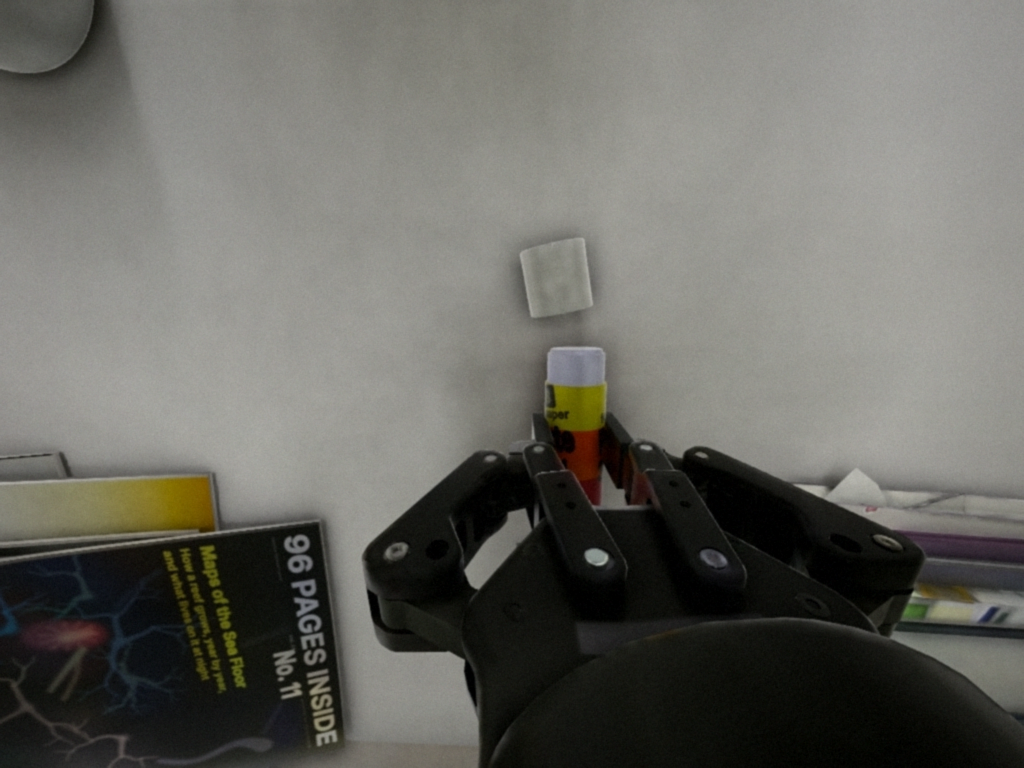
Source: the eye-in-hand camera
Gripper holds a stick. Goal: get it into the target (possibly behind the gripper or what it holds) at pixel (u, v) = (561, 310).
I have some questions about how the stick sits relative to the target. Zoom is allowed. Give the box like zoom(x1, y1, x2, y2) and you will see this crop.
zoom(420, 250, 700, 530)
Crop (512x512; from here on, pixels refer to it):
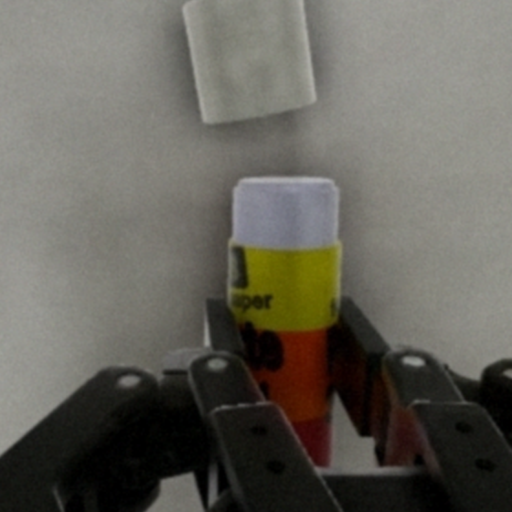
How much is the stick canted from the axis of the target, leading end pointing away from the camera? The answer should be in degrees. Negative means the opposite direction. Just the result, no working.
7
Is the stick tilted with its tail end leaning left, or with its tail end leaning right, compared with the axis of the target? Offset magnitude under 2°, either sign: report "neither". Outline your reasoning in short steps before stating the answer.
Leading end at (285, 179)
50 mm back along its center line: (281, 362)
If it were straight, that would be at (311, 351)
The difference has a component of 30.8 px left
At about 3.66 px/mm, that's 30.8 / 3.66 = 8.4 mm
Its tail end leans asin(8.4 / 50) = 10° that way, so its leading end points right
So: left
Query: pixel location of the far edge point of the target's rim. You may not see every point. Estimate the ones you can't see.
(258, 106)
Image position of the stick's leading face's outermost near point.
(287, 183)
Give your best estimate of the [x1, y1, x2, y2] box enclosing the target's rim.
[207, 100, 311, 122]
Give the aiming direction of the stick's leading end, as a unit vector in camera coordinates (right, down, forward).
[-0.01, -0.98, -0.18]
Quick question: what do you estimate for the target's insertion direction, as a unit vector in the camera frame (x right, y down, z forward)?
[-0.20, -0.94, -0.28]
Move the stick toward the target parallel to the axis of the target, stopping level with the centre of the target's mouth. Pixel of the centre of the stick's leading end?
(275, 109)
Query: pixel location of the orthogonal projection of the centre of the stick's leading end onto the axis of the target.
(269, 179)
